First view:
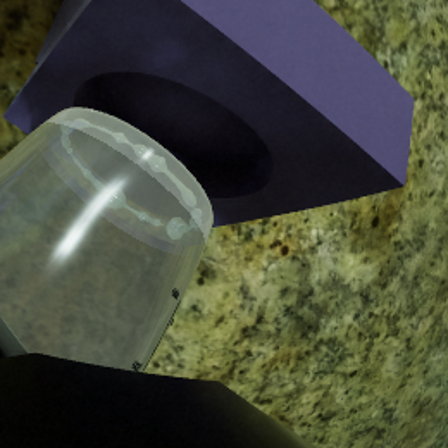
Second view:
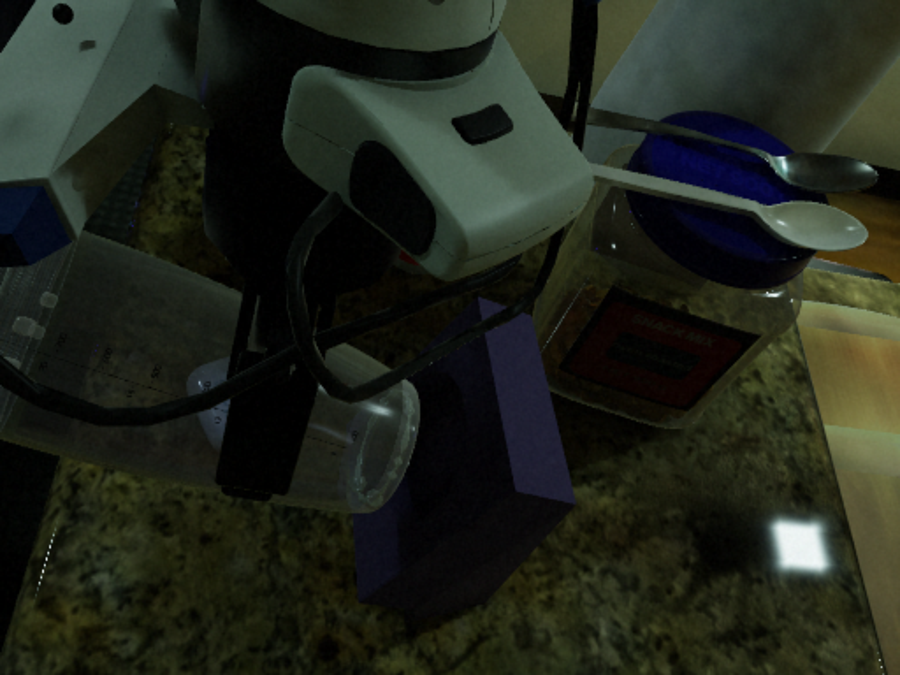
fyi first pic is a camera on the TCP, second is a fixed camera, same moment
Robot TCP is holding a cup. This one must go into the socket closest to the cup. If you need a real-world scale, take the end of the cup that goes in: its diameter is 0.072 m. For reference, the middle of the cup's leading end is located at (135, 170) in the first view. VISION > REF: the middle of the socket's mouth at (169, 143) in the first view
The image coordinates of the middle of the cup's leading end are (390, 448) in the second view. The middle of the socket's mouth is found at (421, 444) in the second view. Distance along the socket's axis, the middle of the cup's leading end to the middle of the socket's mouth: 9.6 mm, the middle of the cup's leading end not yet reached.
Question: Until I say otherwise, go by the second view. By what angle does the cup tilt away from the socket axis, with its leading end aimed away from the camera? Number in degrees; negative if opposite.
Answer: -9

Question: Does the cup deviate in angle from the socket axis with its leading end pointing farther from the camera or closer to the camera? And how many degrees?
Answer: Closer, 9 degrees

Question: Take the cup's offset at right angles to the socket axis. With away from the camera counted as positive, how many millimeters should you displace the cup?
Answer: -12 mm

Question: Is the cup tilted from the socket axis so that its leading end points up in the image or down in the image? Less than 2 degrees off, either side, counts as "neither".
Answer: Down

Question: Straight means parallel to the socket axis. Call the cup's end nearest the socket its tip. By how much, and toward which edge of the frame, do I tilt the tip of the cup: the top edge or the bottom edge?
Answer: 5° toward the top edge

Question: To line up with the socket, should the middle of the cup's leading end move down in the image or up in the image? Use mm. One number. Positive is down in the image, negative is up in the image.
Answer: -5
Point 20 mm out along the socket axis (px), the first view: (146, 193)
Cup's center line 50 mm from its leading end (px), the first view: (47, 282)
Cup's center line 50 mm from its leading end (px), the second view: (296, 416)
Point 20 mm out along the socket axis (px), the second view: (386, 436)
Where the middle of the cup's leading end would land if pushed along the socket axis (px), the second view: (406, 451)
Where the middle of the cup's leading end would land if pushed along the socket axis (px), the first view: (145, 148)

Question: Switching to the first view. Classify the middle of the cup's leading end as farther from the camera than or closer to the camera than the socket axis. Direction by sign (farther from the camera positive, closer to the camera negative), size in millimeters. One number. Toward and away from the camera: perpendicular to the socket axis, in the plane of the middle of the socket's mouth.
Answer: 11

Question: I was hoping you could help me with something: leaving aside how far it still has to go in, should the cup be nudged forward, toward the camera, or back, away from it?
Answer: forward

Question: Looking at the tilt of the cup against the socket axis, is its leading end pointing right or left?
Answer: Right

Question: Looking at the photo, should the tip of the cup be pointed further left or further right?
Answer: It should be pointed further left.
